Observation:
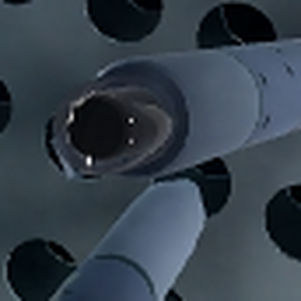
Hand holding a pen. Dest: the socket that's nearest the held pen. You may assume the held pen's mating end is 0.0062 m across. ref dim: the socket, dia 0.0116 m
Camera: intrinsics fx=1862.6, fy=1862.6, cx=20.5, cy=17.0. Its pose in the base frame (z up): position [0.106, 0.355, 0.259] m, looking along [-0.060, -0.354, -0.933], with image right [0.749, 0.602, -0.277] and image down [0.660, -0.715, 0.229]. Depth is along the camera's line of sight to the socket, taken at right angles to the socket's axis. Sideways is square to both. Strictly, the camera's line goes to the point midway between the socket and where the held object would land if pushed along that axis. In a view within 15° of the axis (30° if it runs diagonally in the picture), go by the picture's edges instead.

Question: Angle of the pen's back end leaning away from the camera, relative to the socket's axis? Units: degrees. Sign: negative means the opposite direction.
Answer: -3.4
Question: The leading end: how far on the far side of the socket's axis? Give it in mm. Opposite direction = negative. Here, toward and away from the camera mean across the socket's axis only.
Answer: -0.4
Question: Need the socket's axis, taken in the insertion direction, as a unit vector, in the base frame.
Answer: [0.00, 0.00, -1.00]
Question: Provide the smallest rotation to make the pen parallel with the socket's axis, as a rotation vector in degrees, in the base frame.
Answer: [3, 2, 0]
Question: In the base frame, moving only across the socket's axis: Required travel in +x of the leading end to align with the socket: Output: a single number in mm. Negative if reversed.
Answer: -0.1
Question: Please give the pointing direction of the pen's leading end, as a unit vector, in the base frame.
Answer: [0.03, -0.06, -1.00]
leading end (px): (189, 187)
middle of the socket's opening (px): (191, 182)
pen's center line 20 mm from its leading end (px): (162, 226)
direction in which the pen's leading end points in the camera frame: [0.27, -0.17, 0.95]
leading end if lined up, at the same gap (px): (187, 189)
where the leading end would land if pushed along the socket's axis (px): (193, 181)
